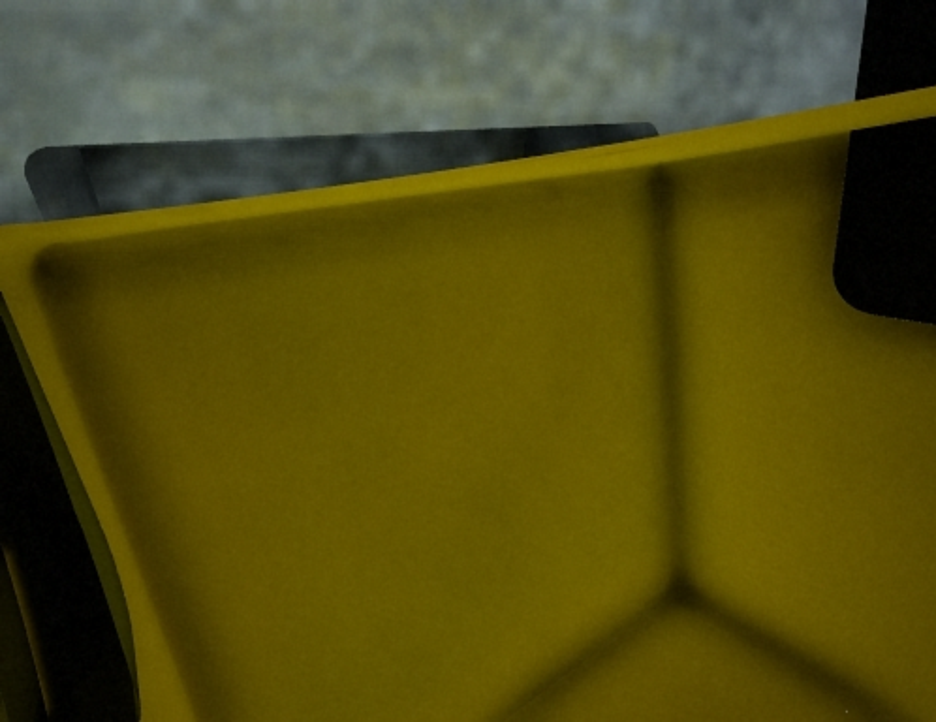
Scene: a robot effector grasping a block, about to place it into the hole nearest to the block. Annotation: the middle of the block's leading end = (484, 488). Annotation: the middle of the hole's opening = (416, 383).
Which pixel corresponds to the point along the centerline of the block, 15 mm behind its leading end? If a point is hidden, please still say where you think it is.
(611, 570)

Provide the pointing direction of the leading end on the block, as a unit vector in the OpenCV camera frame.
[-0.55, -0.16, 0.82]

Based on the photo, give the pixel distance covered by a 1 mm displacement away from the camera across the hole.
6.6

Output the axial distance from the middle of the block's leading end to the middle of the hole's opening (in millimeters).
15.1

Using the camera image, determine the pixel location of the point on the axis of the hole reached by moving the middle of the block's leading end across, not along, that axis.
(481, 487)

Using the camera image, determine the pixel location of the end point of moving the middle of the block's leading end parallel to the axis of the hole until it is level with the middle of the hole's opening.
(418, 384)

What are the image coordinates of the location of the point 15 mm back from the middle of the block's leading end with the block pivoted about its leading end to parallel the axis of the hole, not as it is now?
(584, 648)

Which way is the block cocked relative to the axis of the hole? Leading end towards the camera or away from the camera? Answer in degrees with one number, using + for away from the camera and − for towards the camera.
+20

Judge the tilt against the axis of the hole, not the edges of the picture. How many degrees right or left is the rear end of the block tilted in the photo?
16° right.
